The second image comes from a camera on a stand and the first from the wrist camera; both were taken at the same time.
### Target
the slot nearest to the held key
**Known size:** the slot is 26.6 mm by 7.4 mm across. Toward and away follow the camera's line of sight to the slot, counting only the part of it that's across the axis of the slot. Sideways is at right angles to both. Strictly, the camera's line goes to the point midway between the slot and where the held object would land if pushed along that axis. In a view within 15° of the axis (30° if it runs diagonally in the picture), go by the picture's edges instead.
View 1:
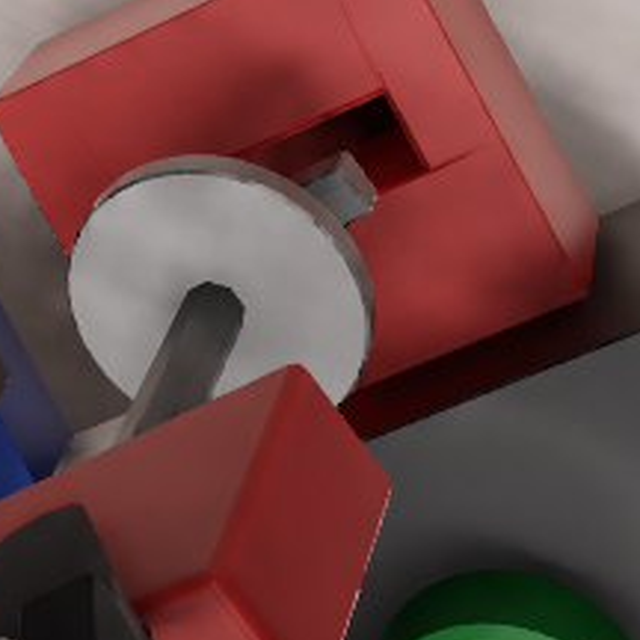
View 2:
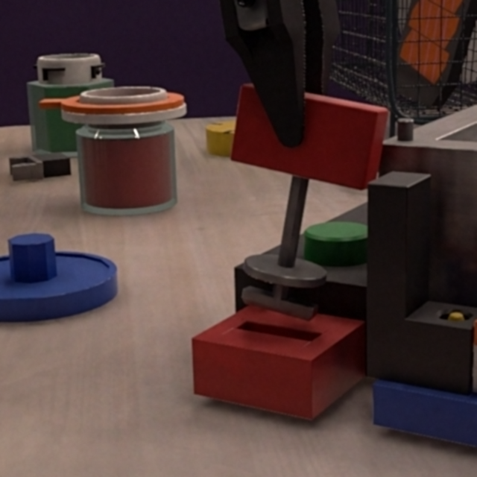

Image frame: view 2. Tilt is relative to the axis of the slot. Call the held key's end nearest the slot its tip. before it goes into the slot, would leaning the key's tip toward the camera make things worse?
yes
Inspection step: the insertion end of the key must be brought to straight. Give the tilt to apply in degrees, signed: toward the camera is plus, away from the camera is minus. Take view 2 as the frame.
-2°
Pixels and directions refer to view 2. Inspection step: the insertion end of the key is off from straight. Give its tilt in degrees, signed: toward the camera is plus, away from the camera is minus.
2°
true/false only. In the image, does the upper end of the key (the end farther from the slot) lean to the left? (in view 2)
false
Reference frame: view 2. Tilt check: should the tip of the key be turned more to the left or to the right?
right
